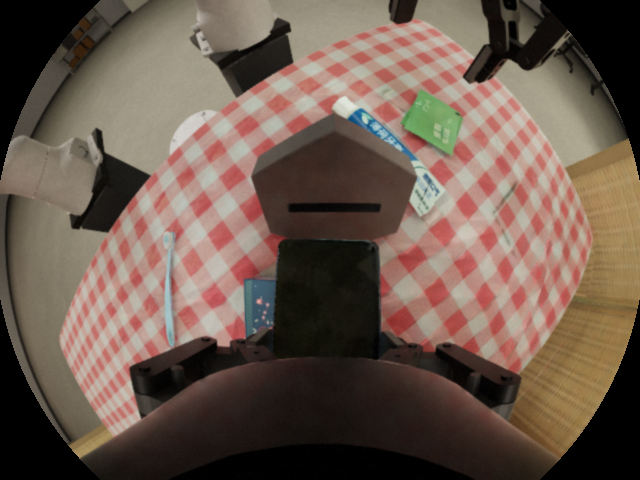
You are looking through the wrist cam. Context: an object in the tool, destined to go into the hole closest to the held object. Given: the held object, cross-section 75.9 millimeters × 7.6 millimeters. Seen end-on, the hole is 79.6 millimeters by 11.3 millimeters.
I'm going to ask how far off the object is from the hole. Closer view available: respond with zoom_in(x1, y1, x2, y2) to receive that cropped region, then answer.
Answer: zoom_in(220, 170, 420, 370)
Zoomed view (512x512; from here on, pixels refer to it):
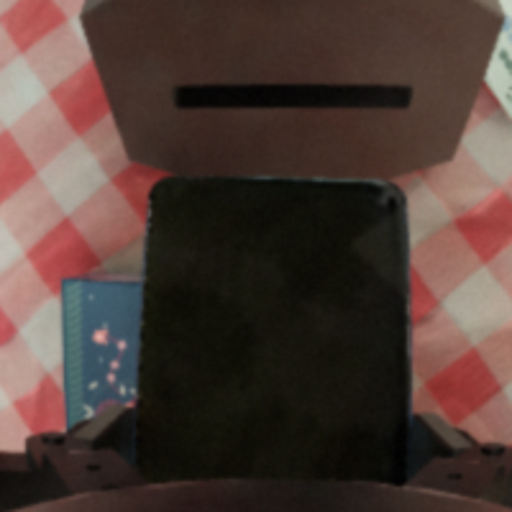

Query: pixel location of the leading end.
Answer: (277, 179)

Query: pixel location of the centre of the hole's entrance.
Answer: (292, 96)

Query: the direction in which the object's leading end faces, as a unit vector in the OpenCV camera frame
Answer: [0.03, -0.93, 0.37]

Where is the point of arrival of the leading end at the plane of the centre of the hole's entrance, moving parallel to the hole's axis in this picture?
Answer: (277, 96)

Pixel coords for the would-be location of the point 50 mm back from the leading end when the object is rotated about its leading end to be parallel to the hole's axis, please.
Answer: (275, 343)

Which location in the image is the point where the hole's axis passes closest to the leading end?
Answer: (294, 179)

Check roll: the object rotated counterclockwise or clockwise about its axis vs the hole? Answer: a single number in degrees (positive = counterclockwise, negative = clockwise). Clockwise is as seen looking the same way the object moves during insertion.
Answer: -1

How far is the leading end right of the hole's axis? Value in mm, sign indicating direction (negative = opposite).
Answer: -5

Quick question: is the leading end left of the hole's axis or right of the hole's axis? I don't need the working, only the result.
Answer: Left

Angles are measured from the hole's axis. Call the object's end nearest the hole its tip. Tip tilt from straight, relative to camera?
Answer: 12° toward the camera.

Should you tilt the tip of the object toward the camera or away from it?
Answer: away

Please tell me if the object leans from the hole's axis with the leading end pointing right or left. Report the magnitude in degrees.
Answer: Right, 1 degree

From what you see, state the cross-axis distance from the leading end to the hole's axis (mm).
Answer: 5 mm
